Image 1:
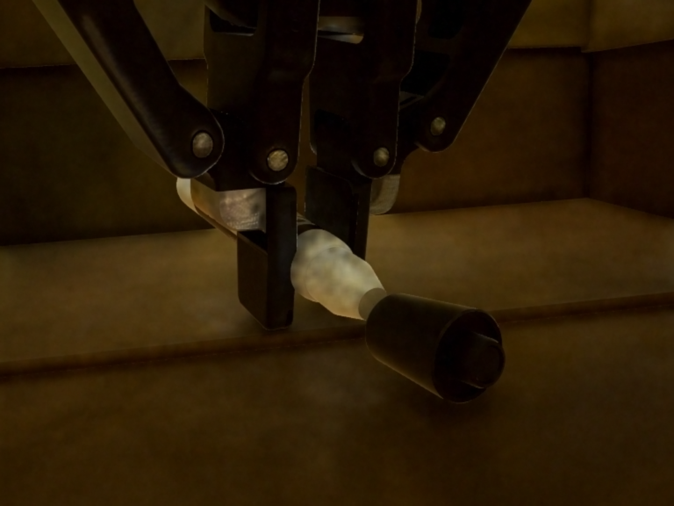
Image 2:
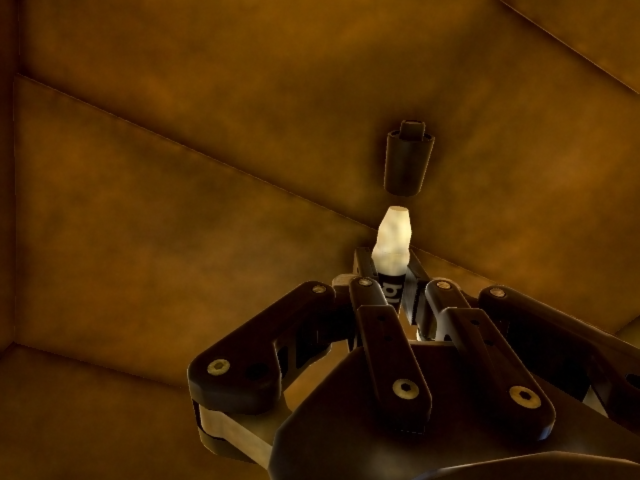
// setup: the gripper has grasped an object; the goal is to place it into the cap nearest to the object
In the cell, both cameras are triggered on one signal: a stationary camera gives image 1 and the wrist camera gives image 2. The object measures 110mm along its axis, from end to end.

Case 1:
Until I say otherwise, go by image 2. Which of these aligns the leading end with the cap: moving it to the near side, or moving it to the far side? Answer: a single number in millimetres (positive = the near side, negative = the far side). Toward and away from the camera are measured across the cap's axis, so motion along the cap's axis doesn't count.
-3.4
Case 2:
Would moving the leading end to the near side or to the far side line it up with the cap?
Far side
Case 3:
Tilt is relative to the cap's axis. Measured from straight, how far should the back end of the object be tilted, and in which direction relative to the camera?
11°, away from the camera
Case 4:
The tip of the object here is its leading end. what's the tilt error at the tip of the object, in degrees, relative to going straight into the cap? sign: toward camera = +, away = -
-11°
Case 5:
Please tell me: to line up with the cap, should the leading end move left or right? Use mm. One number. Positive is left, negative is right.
0.3
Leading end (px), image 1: [373, 304]
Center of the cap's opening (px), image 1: [393, 327]
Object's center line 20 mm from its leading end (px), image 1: [328, 272]
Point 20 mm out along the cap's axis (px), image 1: [341, 307]
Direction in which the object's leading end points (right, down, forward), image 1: [0.51, 0.33, -0.79]
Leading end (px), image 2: [398, 208]
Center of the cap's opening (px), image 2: [401, 188]
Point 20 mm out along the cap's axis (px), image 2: [394, 228]
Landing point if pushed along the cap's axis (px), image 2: [401, 191]
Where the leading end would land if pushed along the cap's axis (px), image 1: [395, 312]
